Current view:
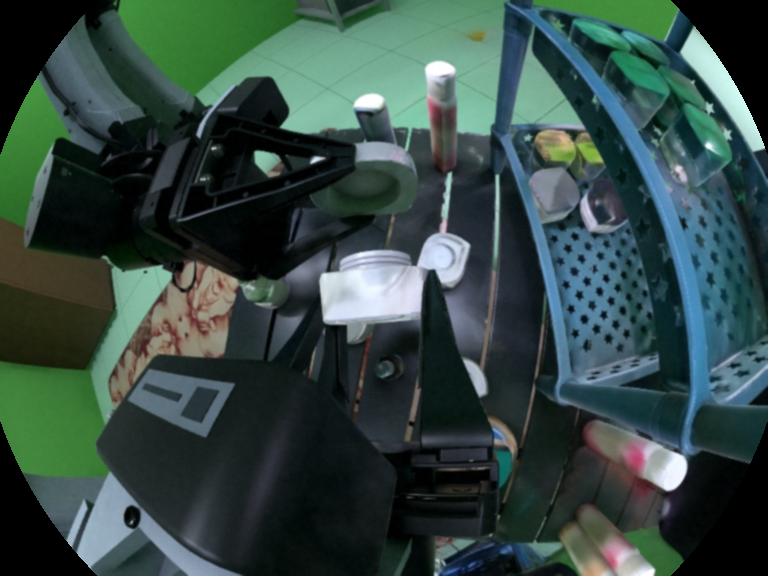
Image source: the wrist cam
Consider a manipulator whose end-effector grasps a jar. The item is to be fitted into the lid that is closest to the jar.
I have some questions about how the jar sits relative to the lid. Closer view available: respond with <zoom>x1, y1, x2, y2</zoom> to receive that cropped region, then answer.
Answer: <zoom>280, 150, 510, 380</zoom>
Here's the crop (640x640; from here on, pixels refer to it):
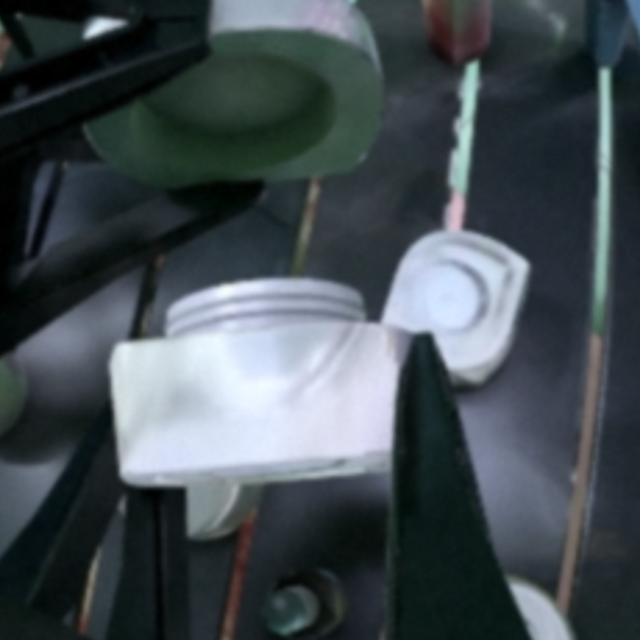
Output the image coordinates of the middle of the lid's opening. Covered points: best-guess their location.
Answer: [234, 119]
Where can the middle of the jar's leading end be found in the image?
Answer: [264, 310]
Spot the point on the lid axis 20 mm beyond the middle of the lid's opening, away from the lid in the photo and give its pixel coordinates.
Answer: [241, 213]
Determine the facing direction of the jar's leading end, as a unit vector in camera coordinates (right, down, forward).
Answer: [-0.08, -0.98, 0.18]
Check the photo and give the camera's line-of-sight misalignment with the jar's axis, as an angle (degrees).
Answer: 74°
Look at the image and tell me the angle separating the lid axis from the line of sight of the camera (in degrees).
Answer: 54°
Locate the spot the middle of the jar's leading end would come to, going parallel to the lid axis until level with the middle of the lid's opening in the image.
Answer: [251, 159]
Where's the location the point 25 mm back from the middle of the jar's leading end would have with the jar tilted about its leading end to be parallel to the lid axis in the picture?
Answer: [276, 444]
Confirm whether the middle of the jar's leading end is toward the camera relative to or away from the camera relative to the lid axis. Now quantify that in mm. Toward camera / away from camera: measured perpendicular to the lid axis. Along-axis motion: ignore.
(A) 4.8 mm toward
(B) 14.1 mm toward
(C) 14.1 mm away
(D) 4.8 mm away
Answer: C
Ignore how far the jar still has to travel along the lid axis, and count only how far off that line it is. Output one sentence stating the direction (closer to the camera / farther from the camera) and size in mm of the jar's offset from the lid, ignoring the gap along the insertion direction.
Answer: The jar is 14.1 mm farther from the camera.
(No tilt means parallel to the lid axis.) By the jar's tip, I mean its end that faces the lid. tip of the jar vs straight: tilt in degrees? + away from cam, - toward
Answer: -5°
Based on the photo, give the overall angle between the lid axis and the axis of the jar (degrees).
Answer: 5°
